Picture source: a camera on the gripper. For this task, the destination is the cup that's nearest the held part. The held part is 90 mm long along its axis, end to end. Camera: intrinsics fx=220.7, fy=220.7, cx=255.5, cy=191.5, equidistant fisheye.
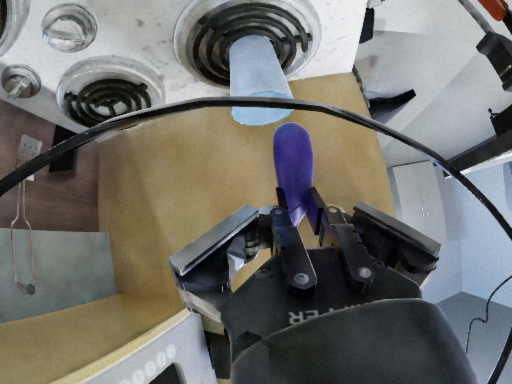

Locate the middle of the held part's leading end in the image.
[289, 122]
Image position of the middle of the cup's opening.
[263, 110]
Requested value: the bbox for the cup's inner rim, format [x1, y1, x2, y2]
[232, 92, 294, 125]
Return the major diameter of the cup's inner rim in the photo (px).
63
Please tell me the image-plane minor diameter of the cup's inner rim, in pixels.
31
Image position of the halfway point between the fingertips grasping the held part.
[294, 196]
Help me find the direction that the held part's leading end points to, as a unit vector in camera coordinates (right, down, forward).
[-0.07, -1.00, -0.02]
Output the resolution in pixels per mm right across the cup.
1.3
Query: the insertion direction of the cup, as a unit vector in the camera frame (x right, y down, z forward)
[-0.15, -0.97, 0.18]
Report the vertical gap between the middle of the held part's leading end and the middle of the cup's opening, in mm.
5.2
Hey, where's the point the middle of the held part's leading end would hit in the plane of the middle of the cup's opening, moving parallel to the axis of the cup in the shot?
[287, 117]
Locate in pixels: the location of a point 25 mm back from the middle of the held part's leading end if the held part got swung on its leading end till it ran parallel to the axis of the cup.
[295, 151]
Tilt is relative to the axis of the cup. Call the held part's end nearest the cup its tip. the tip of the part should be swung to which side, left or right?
left
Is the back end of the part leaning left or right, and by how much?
Left, 6°
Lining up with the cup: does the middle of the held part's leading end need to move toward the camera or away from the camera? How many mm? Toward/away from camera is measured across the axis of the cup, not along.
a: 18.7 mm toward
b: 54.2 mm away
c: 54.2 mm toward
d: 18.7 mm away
a
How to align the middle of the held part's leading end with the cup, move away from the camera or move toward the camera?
toward
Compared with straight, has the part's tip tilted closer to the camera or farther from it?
Closer to the camera.
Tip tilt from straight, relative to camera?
10° toward the camera.
